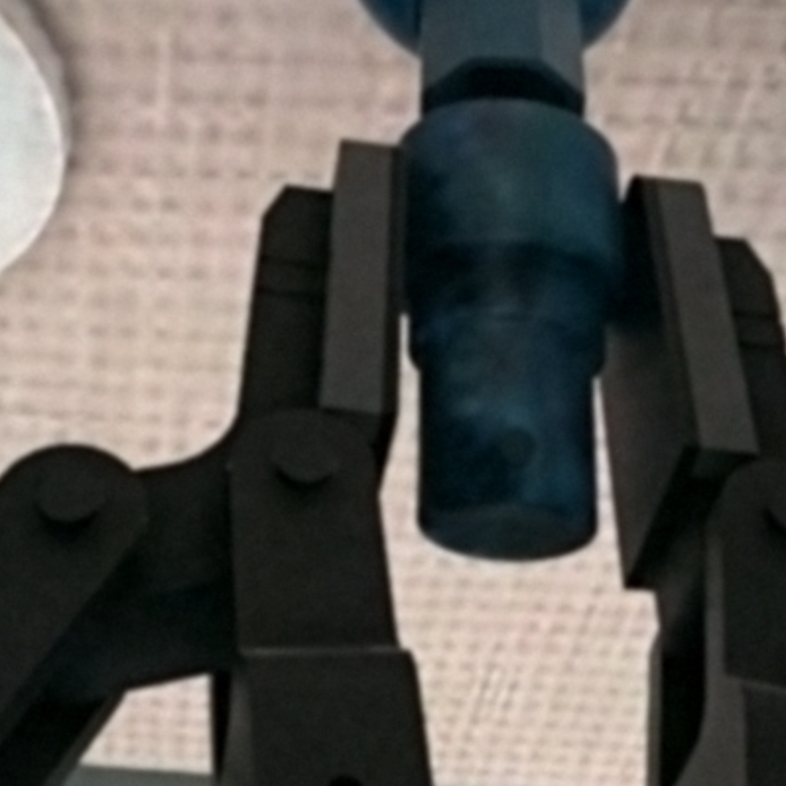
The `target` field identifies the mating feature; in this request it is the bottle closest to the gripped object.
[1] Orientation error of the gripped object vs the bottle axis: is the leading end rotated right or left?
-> right
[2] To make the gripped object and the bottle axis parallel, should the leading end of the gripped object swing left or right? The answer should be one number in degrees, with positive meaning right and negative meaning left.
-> -3
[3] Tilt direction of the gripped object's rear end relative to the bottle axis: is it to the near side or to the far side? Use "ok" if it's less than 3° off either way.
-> far side
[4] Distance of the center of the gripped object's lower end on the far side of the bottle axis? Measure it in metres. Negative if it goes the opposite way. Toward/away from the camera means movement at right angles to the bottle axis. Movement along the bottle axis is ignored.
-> 0.0023
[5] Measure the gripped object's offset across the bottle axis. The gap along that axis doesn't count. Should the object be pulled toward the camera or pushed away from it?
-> pulled
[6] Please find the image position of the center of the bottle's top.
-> (501, 122)
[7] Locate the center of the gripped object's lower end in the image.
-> (505, 160)
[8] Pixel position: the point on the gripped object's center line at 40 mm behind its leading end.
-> (497, 514)
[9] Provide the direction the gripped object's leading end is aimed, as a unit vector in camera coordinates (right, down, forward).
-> [0.06, -0.83, 0.56]
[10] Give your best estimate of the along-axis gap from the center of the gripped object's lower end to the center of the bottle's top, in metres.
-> 0.0036 m
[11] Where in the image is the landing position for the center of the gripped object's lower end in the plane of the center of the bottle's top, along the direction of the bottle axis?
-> (504, 137)
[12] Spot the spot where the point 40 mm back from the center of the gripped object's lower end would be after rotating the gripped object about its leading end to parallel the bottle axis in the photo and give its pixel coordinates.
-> (518, 468)
